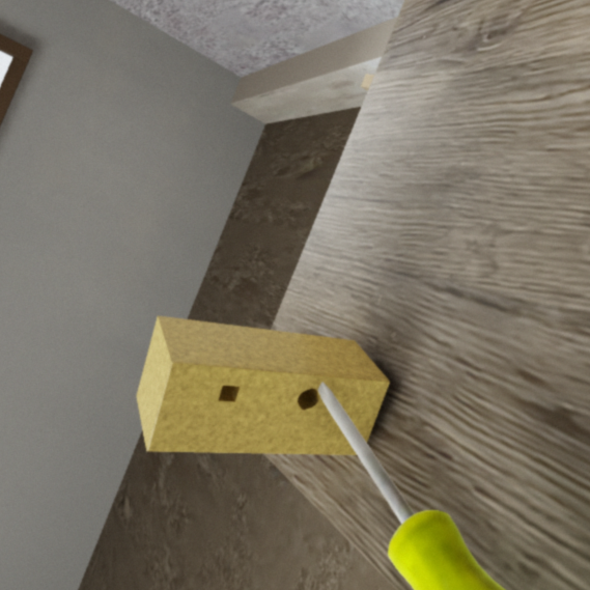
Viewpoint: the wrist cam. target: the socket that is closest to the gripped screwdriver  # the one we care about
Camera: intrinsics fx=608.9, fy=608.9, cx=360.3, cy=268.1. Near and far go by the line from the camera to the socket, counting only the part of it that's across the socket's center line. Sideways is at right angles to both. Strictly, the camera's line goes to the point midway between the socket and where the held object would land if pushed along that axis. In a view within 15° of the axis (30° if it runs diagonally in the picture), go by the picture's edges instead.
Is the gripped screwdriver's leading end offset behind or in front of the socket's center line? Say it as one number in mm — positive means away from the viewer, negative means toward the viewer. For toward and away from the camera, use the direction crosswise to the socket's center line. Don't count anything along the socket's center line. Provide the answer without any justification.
-5.2
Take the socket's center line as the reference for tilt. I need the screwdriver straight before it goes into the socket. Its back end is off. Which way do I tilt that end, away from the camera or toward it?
Toward the camera.
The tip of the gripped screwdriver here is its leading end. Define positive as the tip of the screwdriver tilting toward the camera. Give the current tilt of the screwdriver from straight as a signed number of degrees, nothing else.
6
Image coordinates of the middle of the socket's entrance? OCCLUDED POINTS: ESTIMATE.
(308, 399)
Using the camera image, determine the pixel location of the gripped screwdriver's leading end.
(320, 386)
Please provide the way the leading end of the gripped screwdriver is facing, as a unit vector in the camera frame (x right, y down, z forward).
[-0.45, -0.45, 0.77]
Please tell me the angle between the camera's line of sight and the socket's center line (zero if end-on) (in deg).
39°
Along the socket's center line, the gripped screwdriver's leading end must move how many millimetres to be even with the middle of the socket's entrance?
3.9 mm
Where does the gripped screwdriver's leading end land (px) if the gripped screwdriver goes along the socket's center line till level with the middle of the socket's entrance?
(317, 381)
